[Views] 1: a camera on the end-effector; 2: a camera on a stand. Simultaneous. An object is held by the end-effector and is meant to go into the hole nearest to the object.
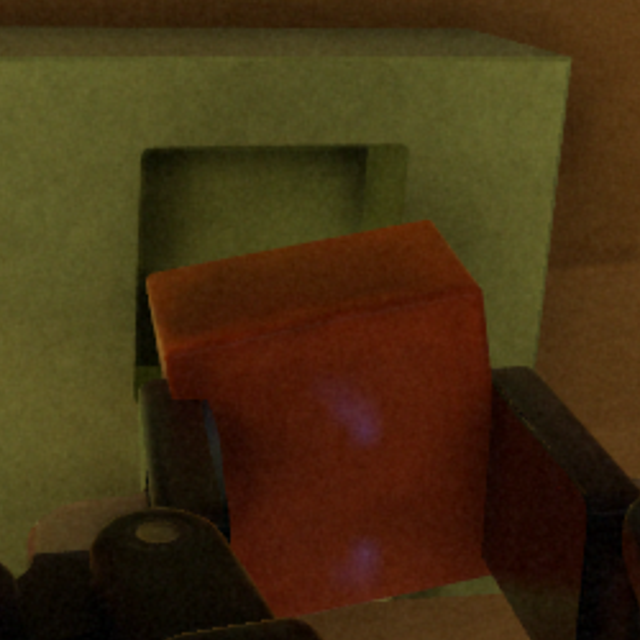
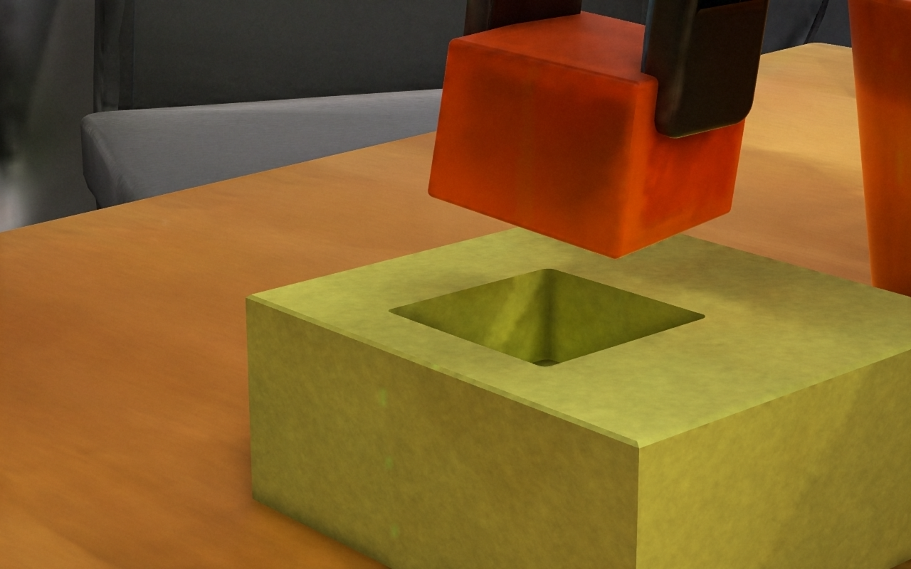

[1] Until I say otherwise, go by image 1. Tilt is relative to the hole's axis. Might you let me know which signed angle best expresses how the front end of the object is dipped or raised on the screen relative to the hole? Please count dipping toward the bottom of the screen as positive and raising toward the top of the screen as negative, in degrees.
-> -2°
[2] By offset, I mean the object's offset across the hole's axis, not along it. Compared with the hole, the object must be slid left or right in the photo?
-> Left
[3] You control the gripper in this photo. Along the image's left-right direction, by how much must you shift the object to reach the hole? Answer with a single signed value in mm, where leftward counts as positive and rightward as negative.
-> +0.9 mm
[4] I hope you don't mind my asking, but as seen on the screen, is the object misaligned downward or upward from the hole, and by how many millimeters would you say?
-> Downward, 8.6 mm
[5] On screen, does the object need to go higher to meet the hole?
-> Yes
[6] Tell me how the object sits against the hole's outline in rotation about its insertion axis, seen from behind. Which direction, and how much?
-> Counterclockwise, 12 degrees
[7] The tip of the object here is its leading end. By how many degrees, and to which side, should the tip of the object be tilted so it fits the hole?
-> 7° to the left
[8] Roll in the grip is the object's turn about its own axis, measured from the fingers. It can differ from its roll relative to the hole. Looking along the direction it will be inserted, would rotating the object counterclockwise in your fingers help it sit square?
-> No
